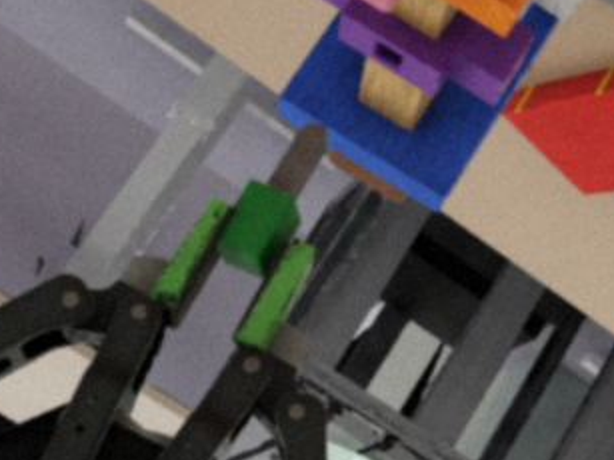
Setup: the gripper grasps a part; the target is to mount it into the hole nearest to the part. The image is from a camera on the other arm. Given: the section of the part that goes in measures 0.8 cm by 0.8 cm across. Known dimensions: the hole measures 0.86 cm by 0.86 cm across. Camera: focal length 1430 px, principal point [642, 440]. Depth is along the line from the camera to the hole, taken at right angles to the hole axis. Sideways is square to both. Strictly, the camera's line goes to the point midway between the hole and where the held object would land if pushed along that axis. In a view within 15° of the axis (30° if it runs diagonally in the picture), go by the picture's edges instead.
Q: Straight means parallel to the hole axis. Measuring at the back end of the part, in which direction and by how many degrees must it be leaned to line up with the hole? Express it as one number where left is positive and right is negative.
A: +3°
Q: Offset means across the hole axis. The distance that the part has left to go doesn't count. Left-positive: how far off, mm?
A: 4.8 mm
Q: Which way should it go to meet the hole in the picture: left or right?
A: Right
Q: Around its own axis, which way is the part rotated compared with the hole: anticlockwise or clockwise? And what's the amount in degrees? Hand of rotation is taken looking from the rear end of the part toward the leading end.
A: Can't tell exactly from this view: somewhere between 7 degrees clockwise and 29 degrees anticlockwise. I'd look again from closer, or from another side.
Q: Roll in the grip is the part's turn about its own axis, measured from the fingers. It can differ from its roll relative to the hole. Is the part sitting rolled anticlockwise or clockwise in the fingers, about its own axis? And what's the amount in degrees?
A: Hard to tell from this view: probably between 6 degrees anticlockwise and 42 degrees anticlockwise. I'd look again from closer, or from another side.
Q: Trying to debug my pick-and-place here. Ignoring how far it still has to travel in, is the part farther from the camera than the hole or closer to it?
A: Farther
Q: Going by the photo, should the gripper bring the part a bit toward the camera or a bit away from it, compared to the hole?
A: A bit toward the camera, 3.9 mm.
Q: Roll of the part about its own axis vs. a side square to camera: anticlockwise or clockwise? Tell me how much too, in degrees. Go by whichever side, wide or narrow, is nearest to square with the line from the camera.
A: Hard to tell from this view: probably between 10 degrees anticlockwise and 46 degrees anticlockwise. A closer look or another angle would help.
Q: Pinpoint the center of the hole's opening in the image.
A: [388, 55]
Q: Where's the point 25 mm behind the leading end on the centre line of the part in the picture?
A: [282, 190]
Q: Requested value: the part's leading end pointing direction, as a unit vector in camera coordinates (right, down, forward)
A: [0.39, -0.85, 0.35]
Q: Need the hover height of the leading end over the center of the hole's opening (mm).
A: 32.4
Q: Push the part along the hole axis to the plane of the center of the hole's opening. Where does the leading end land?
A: [372, 51]
